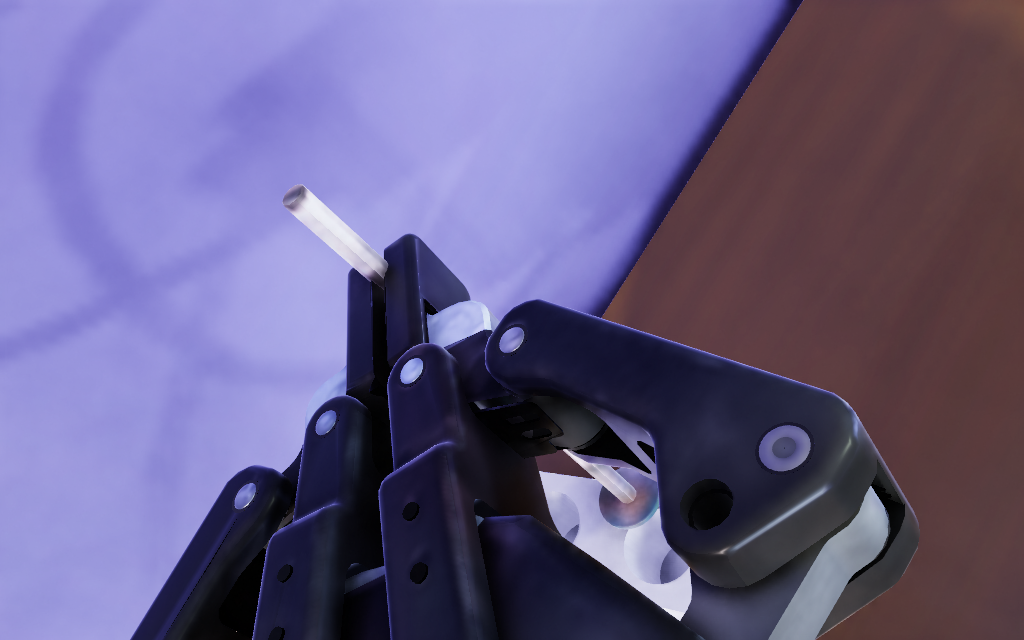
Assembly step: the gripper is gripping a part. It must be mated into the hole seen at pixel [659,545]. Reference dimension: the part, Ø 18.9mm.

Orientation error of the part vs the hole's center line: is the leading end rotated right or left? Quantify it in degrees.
3° right
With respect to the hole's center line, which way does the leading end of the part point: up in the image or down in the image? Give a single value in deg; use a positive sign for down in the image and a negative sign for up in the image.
4
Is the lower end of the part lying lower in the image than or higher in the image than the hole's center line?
higher
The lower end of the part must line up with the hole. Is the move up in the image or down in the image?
down
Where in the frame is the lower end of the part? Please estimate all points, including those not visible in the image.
x=631, y=497
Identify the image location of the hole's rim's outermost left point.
x=623, y=551
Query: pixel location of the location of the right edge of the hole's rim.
x=696, y=539
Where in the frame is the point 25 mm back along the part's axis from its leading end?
x=588, y=460
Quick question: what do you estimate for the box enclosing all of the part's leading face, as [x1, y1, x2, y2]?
[601, 466, 662, 530]
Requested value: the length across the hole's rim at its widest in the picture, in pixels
77
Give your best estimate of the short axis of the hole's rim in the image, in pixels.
71
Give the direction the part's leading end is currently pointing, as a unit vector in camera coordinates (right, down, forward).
[0.54, 0.53, 0.66]
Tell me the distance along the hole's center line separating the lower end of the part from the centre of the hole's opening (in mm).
7
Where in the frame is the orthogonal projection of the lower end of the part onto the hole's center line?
x=649, y=537
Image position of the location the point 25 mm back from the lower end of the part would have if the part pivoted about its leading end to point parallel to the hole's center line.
x=594, y=465
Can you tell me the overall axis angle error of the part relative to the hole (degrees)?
5
